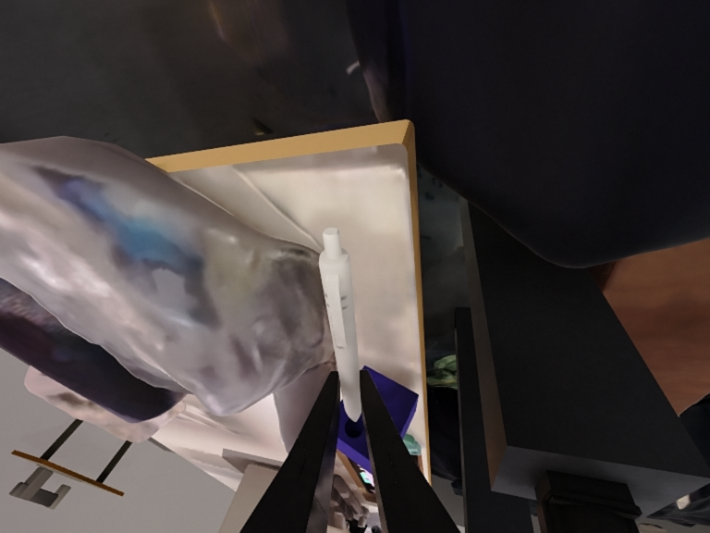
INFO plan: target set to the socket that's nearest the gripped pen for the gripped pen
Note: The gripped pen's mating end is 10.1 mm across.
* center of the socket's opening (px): (353, 427)
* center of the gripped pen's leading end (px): (355, 421)
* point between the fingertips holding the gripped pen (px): (351, 373)
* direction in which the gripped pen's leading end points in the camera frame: [0.05, 0.75, 0.66]
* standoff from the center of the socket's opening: 8 mm
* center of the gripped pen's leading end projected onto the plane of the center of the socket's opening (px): (356, 426)
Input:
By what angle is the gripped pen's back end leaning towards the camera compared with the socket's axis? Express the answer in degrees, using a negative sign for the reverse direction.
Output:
1
